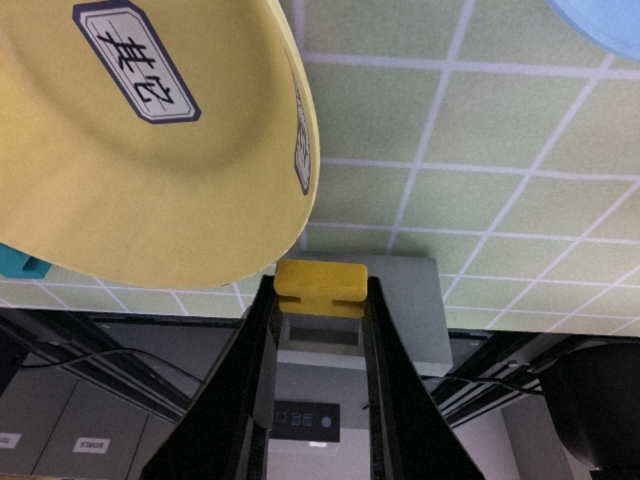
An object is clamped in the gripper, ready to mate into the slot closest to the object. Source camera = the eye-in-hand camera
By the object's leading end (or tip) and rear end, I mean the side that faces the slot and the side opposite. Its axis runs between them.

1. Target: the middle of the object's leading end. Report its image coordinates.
[322, 303]
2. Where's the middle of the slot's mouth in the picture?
[322, 329]
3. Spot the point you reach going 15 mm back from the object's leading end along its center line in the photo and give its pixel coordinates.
[321, 284]
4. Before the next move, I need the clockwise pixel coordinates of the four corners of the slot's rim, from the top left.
[287, 315], [360, 320], [360, 345], [283, 339]
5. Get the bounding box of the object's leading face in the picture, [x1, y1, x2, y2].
[280, 289, 362, 319]
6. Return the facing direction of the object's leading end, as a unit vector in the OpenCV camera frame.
[0.03, 0.64, 0.76]
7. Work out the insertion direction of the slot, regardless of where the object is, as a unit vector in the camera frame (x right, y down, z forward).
[0.03, 0.63, 0.78]
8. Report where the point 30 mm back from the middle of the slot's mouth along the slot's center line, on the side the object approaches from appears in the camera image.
[320, 298]
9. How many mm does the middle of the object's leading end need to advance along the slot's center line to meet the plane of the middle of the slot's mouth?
22.3 mm
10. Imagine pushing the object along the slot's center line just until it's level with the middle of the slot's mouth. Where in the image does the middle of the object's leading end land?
[323, 326]
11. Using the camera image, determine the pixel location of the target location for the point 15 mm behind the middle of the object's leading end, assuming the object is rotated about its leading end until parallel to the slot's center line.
[321, 284]
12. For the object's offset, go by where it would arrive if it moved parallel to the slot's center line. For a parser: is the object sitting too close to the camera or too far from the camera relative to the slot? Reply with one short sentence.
It is too far from the camera.
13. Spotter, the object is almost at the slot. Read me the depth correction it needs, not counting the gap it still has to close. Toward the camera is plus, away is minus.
+1.8 mm
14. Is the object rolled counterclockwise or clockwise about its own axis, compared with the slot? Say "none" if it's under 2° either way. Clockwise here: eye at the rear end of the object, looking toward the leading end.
none
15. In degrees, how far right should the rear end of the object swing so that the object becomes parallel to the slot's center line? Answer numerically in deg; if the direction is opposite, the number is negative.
0
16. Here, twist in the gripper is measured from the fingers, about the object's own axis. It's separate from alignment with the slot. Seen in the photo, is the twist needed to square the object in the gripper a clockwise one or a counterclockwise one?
It's a counterclockwise twist.
